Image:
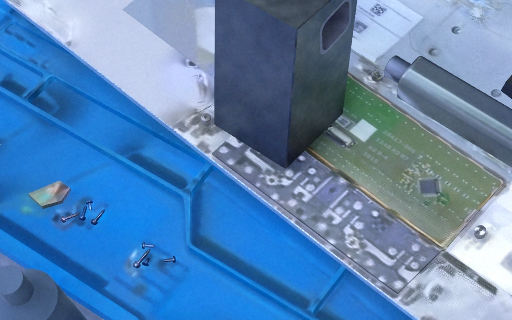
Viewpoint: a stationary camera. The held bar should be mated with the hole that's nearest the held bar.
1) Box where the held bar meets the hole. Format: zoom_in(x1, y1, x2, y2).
zoom_in(252, 0, 512, 260)
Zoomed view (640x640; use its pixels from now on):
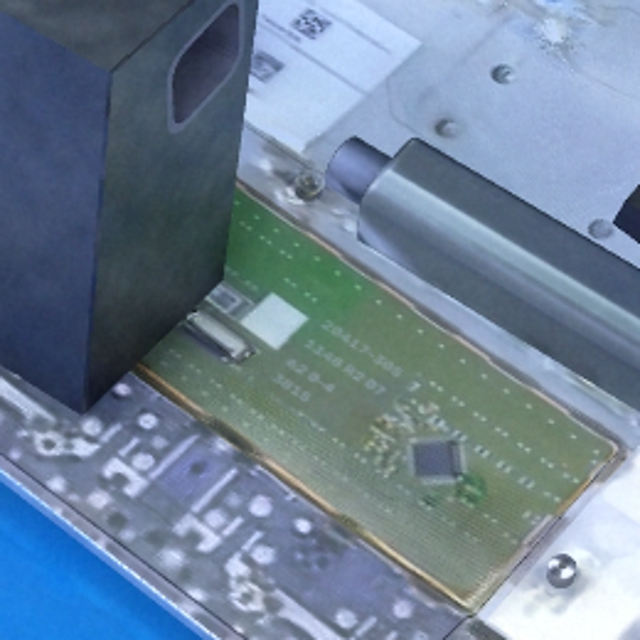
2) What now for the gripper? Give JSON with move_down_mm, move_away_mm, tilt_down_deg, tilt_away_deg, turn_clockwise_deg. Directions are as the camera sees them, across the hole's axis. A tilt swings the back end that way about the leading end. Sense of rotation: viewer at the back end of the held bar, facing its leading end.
{"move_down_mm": -3.2, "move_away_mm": -8.4, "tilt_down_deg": -2, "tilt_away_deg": -1, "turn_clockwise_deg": 0}
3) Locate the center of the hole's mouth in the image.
(206, 64)
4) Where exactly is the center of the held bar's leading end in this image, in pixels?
(340, 160)
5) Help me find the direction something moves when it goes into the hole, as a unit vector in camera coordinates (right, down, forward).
[-0.78, -0.49, 0.38]
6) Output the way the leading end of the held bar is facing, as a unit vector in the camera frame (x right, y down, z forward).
[-0.77, -0.52, 0.37]
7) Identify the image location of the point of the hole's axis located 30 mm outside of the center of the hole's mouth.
(353, 145)
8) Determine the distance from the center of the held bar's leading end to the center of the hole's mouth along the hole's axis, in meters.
0.0263 m
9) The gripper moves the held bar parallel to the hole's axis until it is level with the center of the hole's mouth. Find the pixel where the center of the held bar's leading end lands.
(213, 89)
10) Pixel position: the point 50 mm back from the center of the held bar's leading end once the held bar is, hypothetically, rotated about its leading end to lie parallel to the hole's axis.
(596, 303)
